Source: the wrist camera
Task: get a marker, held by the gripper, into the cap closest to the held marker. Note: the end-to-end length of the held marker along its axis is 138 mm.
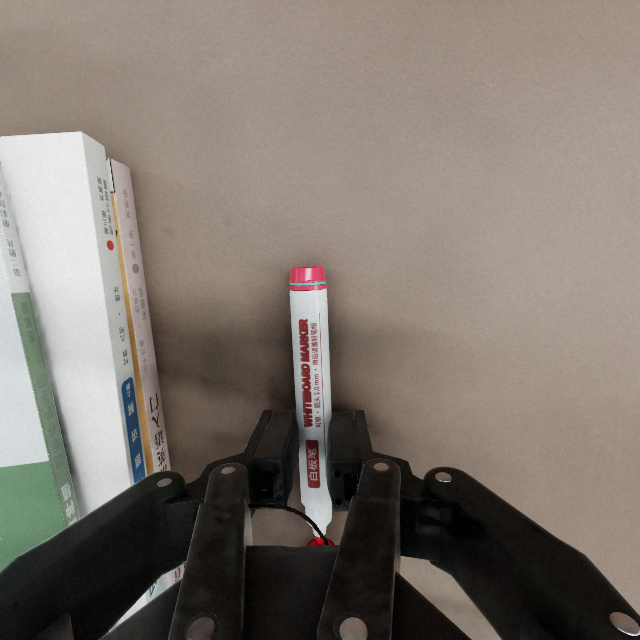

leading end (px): (320, 542)
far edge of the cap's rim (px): (319, 539)
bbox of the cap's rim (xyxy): [306, 539, 334, 560]
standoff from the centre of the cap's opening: 2 mm
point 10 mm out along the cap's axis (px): (319, 531)

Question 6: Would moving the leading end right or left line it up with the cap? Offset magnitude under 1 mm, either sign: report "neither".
neither
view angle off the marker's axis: 49.2 degrees

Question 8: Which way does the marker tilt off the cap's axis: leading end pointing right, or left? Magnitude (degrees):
left, 0.1 degrees
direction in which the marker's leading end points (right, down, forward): [0.04, 0.98, 0.17]
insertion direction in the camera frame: [0.04, 0.99, 0.15]

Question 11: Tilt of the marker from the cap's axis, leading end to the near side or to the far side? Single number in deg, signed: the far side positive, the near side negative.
0.9
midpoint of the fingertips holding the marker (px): (314, 431)
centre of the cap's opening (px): (320, 549)
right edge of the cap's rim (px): (334, 548)

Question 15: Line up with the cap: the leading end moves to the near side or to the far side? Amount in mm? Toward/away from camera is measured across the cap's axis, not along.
near side, 2 mm

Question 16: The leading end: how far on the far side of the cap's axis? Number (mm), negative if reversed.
2
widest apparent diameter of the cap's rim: 28 px
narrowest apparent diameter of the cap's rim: 21 px
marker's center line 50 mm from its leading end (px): (315, 450)
